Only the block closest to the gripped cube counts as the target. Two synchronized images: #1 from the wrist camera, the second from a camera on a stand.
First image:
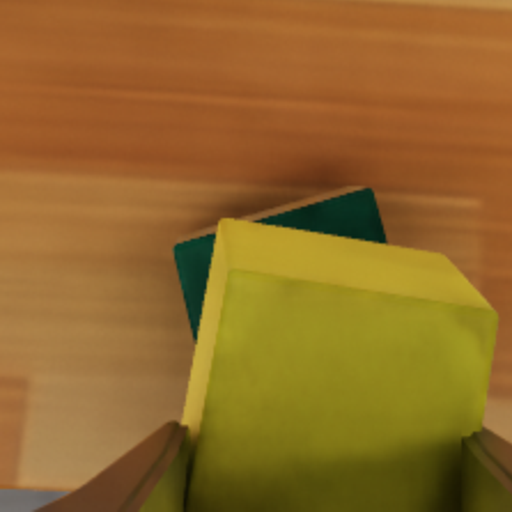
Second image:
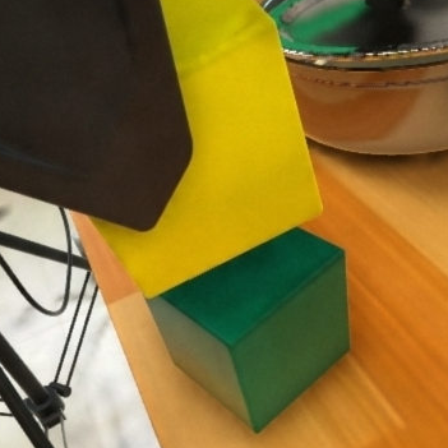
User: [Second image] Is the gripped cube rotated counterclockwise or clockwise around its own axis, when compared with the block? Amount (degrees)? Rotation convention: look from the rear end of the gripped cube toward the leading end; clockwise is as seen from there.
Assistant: clockwise, 24°

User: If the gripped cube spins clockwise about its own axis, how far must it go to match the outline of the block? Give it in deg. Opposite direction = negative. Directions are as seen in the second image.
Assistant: -24

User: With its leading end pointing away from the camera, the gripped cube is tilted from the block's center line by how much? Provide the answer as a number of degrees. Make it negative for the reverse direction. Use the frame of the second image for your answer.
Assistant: 5

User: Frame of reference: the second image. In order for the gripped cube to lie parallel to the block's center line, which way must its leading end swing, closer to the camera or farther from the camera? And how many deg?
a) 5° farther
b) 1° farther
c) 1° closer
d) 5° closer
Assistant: d

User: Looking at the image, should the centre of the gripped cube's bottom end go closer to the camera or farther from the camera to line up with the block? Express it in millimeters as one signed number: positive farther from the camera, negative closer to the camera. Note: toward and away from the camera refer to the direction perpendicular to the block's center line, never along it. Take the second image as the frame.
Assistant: 1

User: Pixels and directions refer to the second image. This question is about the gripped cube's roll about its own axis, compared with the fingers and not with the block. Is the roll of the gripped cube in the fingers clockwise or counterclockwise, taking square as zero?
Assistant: clockwise
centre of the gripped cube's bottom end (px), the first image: (313, 354)
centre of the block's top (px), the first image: (300, 323)
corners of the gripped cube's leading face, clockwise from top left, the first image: (219, 215), (446, 253), (407, 495), (174, 460)
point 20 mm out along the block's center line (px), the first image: (309, 341)
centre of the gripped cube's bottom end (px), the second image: (208, 203)
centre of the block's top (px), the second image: (235, 261)
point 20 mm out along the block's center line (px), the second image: (211, 168)
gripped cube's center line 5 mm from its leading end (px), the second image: (197, 180)
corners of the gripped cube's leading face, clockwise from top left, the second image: (115, 194), (259, 120), (325, 214), (147, 302)
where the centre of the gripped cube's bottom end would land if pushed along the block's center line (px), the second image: (226, 268)
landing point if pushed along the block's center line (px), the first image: (305, 340)

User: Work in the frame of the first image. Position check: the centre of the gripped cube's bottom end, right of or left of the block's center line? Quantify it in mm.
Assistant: right, 1 mm

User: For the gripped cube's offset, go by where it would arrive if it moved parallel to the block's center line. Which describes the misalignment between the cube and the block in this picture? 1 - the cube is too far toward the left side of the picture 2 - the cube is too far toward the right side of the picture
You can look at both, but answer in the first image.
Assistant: 2
